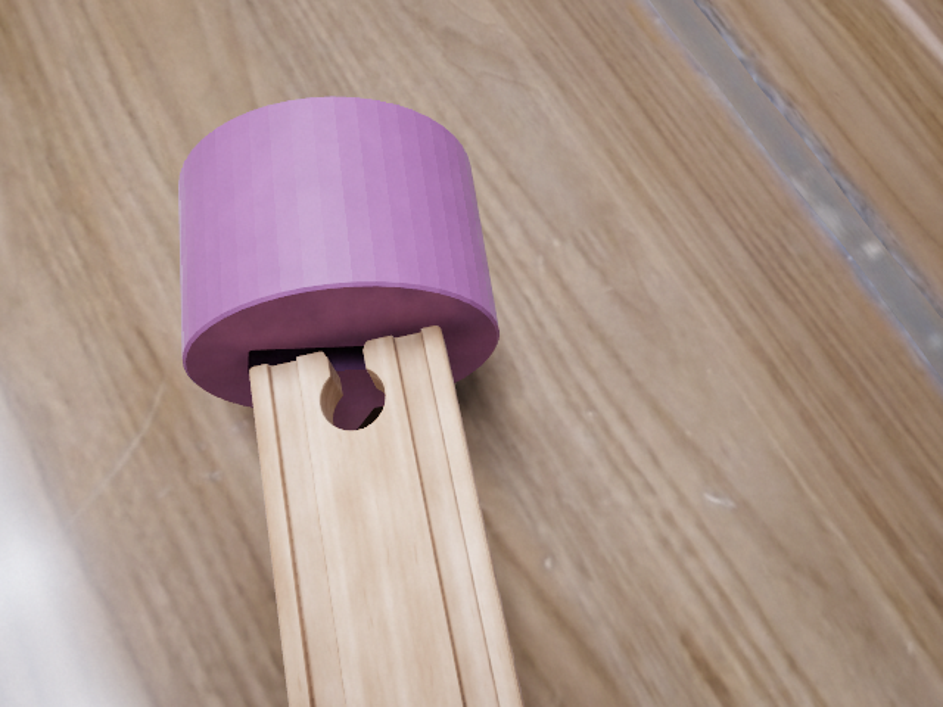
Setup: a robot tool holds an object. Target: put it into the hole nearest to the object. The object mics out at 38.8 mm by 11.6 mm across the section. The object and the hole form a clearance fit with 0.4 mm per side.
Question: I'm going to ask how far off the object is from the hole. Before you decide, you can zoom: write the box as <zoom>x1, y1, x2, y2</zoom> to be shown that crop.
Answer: <zoom>110, 217, 600, 707</zoom>
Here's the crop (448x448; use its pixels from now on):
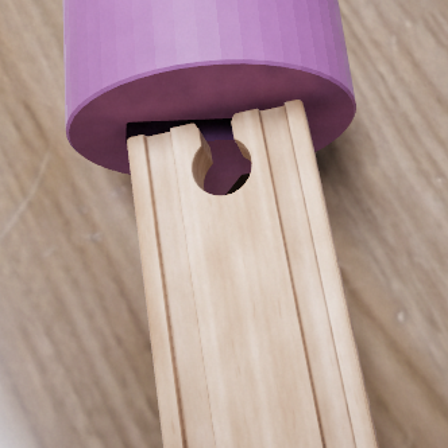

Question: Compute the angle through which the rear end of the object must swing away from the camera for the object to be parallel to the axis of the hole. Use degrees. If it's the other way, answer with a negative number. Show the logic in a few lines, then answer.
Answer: If it were straight, the object would be seen about 67° from end-on
It's seen about 65° from end-on
Its rear end leans 67 - 65 = 2° nearer to the camera, so its leading end points further from the camera
Answer: +2

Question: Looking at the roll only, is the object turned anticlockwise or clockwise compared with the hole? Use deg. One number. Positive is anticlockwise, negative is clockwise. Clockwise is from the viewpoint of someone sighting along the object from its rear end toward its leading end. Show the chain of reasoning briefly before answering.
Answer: Across its leading end, its midline runs from (133, 146) to (304, 107)
Matched to the hole, that would run from (129, 135) to (303, 119)
So it's rolled about 18° anticlockwise
Answer: +18

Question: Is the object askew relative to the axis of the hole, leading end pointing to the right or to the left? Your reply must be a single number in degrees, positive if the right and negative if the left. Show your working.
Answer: Leading end at (218, 127)
50 mm back along its center line: (257, 353)
If it were straight, that would be at (242, 356)
The difference has a component of 15.7 px to the right
At about 5.11 px/mm, that's 15.7 / 5.11 = 3.1 mm
Its rear end leans asin(3.1 / 50) = 4° that way, so its leading end points to the left
Answer: -4

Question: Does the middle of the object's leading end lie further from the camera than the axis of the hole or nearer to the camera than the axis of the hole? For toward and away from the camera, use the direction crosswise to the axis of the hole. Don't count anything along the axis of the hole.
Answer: nearer

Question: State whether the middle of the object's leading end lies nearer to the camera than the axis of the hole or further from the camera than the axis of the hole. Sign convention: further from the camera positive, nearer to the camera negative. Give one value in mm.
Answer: -5.2

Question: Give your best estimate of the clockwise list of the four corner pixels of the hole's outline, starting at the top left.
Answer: (126, 122), (305, 115), (295, 137), (125, 144)

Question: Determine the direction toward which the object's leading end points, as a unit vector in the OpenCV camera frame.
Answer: [-0.21, -0.89, 0.40]

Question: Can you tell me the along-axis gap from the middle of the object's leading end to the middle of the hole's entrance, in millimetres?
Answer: 1.6

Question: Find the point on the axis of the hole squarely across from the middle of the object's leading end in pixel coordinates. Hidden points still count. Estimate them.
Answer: (216, 136)

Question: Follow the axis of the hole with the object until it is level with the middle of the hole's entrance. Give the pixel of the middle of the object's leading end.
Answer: (218, 120)
